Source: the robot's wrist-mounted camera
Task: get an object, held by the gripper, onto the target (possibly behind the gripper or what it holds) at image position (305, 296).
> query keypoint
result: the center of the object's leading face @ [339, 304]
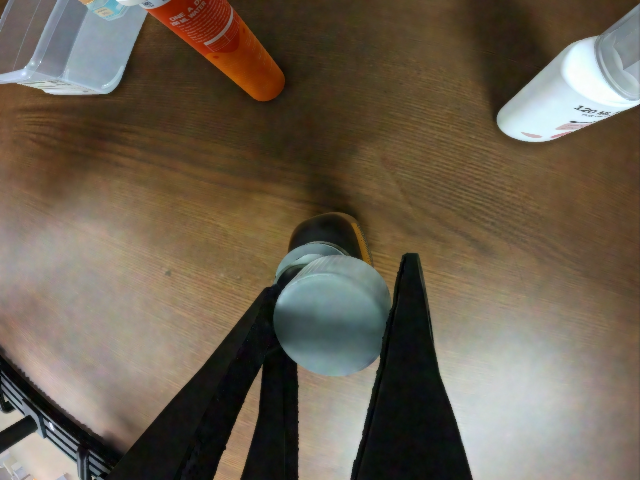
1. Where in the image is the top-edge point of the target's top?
[305, 260]

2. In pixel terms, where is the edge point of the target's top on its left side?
[271, 294]

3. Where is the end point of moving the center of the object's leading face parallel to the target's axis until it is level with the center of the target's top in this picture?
[341, 300]

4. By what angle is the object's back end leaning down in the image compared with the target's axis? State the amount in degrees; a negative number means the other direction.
7

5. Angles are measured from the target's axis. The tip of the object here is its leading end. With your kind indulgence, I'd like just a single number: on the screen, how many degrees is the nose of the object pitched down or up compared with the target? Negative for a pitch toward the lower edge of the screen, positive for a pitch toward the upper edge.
+7°

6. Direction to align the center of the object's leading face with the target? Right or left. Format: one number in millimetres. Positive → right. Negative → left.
-11.2

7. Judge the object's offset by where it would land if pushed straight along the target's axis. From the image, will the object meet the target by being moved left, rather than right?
Yes

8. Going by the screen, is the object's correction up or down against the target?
The correction is up on the screen.

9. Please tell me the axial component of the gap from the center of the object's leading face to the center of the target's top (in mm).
4.3

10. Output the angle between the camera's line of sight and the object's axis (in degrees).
25

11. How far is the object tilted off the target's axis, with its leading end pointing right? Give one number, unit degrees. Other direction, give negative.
3

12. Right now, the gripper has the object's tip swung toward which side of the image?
Right

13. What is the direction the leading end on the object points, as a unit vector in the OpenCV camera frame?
[0.24, -0.19, 0.95]

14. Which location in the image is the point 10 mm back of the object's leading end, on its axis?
[332, 318]
